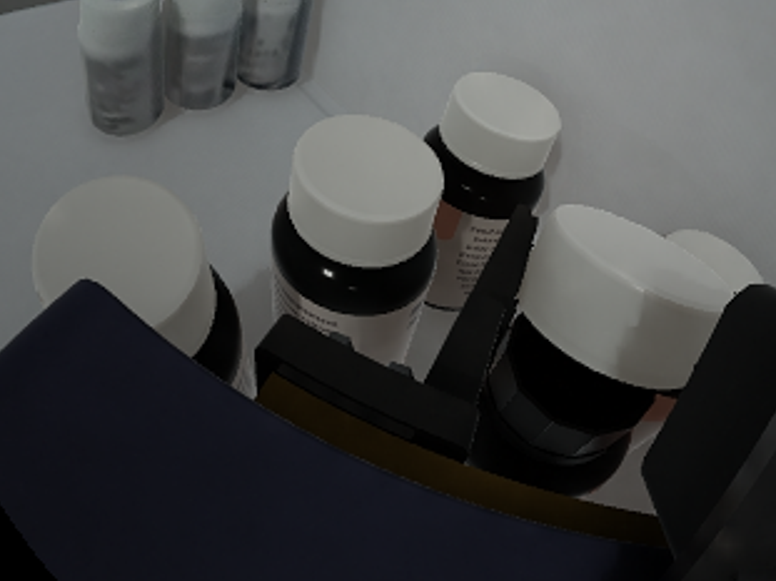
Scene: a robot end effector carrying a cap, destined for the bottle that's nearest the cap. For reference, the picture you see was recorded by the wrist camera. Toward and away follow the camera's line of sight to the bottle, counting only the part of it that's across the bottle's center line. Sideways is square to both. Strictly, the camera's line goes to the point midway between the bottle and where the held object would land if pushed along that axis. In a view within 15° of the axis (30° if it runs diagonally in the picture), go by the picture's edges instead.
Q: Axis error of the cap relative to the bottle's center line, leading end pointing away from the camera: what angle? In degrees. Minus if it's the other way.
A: -22
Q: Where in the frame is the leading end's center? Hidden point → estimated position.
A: (609,322)
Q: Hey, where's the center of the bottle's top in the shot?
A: (585,362)
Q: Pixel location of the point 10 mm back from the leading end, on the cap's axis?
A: (629,287)
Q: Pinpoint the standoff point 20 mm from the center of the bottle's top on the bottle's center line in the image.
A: (621,320)
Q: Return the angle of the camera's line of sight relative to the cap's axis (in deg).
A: 67
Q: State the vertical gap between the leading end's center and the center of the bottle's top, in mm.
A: 17.0
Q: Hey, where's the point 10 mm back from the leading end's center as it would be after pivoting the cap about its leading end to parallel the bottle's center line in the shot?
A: (629,297)
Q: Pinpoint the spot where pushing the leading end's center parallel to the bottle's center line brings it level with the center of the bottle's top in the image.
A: (579,357)
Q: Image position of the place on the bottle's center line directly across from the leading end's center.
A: (615,327)
